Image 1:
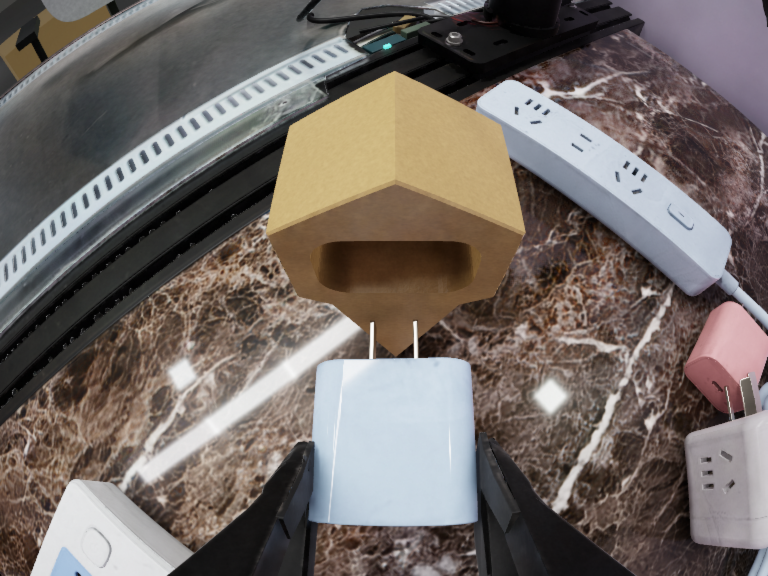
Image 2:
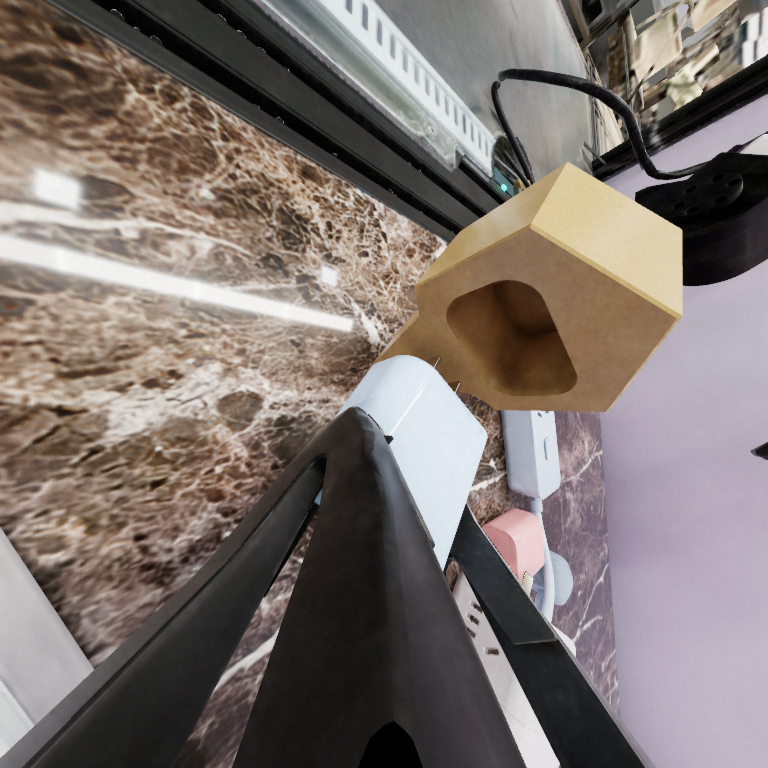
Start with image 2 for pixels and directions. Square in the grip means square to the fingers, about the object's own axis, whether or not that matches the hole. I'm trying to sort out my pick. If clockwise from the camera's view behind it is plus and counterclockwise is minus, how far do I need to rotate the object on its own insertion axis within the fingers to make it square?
4°

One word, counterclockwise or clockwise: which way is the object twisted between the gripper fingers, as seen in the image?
counterclockwise

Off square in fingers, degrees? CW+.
-4°

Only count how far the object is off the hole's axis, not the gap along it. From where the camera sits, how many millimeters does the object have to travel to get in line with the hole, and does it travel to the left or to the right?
14.5 mm, to the right

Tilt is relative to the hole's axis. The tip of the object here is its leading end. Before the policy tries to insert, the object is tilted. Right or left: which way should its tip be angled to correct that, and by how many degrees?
Right, 3 degrees

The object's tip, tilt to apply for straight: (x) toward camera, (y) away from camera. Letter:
x

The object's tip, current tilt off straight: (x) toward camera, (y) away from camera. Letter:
y

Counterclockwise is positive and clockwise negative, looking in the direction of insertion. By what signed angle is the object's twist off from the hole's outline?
+3°

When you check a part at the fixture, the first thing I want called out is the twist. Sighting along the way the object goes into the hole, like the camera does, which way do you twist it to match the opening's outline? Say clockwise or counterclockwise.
clockwise

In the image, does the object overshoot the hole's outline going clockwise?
No.

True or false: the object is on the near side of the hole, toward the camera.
False
